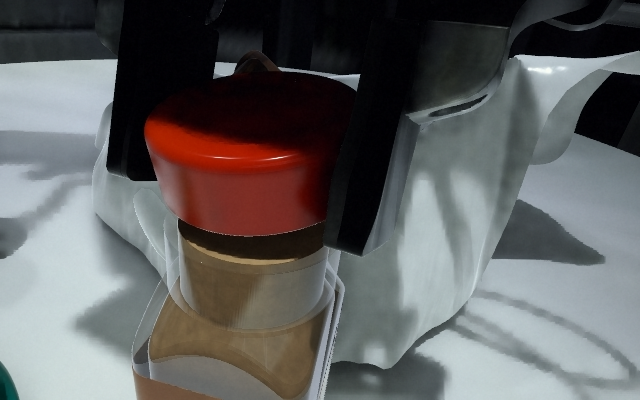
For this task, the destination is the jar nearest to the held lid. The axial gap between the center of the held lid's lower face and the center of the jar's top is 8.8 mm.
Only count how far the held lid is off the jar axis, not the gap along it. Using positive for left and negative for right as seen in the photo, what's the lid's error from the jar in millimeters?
-1 mm
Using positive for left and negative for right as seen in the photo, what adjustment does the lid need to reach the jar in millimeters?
+1 mm
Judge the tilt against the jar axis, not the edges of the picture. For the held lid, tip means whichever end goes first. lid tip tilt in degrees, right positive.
10
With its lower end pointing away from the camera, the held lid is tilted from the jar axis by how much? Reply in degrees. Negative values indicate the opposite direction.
8
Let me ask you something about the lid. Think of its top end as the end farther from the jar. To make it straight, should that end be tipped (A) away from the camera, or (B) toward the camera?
A
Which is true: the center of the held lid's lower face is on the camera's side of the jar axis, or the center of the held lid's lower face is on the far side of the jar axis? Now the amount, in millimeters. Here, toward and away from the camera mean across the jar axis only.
6 mm to the far side
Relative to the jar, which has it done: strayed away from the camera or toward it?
away
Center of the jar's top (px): [257, 218]
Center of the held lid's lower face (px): [266, 170]
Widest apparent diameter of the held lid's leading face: 206 px
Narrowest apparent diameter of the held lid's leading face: 109 px
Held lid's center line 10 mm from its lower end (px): [261, 129]
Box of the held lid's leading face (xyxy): [162, 126, 367, 237]
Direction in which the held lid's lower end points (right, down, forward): [0.03, 0.80, 0.60]
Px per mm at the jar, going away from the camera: 2.4
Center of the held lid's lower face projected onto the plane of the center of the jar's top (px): [264, 205]
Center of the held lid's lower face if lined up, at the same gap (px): [259, 182]
